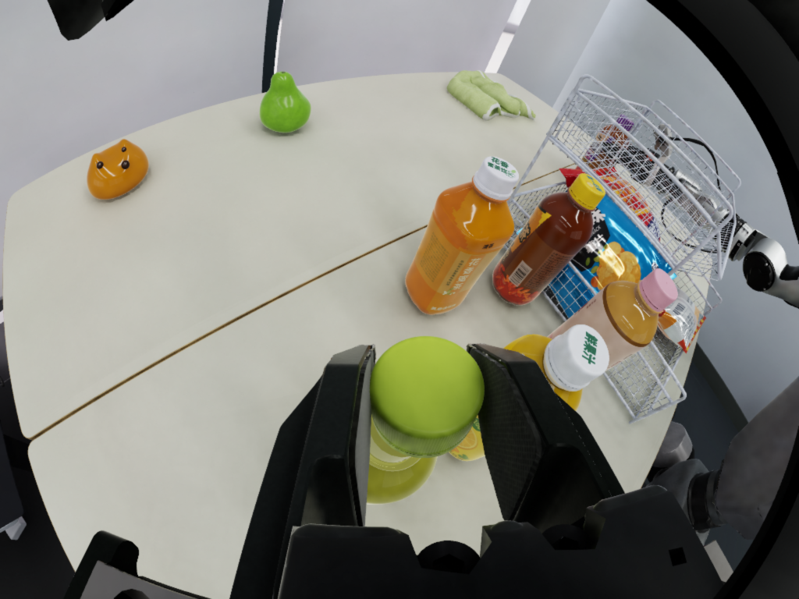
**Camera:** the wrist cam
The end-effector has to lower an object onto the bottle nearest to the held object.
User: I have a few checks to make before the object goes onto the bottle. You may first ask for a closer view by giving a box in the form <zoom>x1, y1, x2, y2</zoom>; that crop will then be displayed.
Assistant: <zoom>350, 330, 510, 490</zoom>
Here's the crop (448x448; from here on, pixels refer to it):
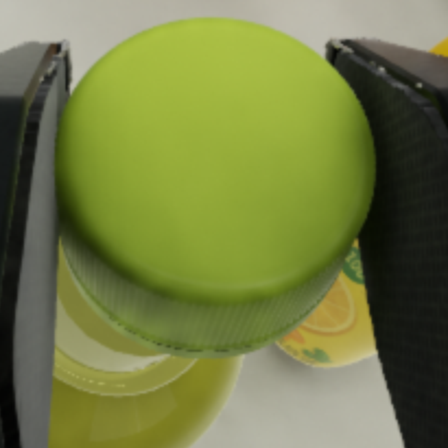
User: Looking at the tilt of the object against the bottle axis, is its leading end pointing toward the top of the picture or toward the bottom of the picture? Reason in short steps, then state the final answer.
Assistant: Leading end at [203, 224]
10 mm back along its center line: [210, 183]
If it were straight, that would be at [234, 197]
The difference has a component of 13.3 px toward the top of the picture
At about 10.04 px/mm, that's 13.3 / 10.04 = 1.3 mm
Its tail end leans asin(1.3 / 10) = 7° that way, so its leading end points toward the bottom of the picture
Answer: Down
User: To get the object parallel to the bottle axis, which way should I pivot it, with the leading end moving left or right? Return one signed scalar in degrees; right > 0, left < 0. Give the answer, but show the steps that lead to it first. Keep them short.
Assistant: Leading end at [203, 224]
10 mm back along its center line: [210, 183]
If it were straight, that would be at [234, 197]
The difference has a component of 22.5 px left
At about 10.09 px/mm, that's 22.5 / 10.09 = 2.2 mm
Its tail end leans asin(2.2 / 10) = 13° that way, so its leading end points right
Answer: -13
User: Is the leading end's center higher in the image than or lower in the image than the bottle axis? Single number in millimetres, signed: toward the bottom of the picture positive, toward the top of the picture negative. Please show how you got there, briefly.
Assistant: Leading end at [203, 224], bottle at [144, 265]
Gap along the axis ≈ 27.1 mm
Pushed straight on, it lands at [140, 277]
Its miss has a component of 11.9 px toward the bottom of the picture
Scale that way ≈ 7.48 px/mm
Offset = 11.9 / 7.48 = 1.6 mm
Answer: 1.6
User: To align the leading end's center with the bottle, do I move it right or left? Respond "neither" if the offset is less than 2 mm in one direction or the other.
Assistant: neither
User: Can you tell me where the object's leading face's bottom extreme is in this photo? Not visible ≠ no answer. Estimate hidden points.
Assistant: [208, 360]
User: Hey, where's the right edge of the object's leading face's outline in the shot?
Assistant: [342, 217]
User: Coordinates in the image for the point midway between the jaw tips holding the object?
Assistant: [199, 48]
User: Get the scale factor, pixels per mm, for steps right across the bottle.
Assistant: 7.6
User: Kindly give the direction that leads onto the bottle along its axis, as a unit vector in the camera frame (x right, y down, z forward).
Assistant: [-0.24, 0.53, 0.81]
